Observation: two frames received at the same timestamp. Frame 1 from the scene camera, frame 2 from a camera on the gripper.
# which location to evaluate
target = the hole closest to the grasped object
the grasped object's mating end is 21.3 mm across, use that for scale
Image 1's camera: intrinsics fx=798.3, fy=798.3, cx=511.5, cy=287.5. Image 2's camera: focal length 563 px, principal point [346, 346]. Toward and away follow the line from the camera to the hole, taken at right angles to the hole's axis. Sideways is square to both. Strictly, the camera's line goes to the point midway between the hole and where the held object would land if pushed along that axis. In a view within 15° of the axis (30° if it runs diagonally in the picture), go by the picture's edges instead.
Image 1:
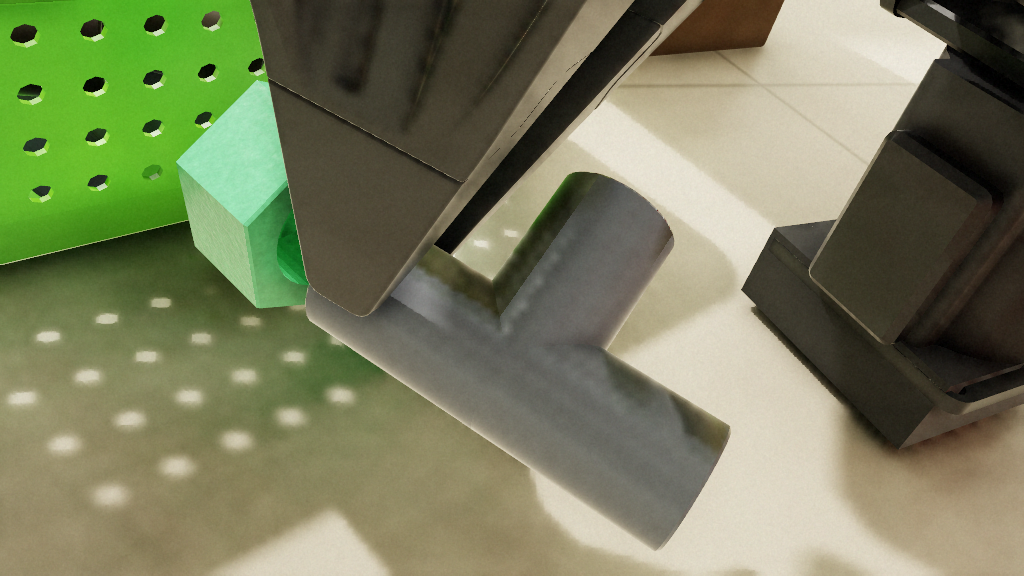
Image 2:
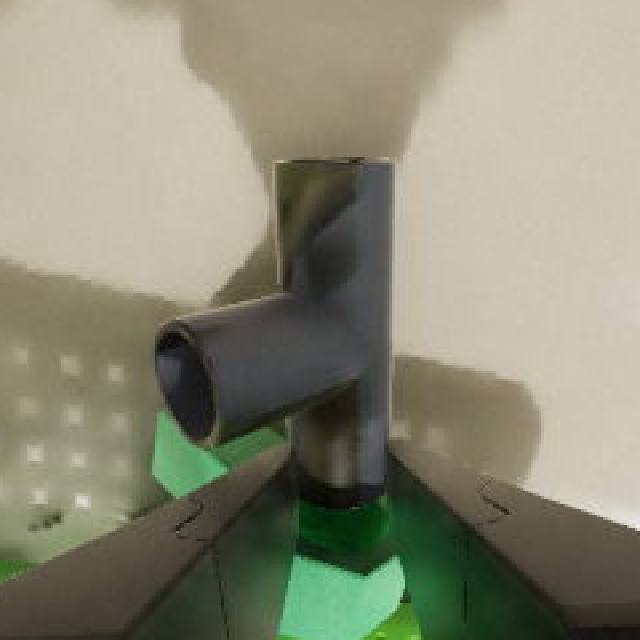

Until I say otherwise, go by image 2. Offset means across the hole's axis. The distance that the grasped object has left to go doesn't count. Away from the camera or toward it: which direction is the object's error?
Away from the camera.
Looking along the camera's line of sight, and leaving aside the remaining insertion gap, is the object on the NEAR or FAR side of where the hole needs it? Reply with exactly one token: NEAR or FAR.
FAR
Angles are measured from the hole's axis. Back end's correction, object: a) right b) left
a
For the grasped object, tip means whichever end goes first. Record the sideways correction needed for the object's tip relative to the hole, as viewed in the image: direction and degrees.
Left, 14°
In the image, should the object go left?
No
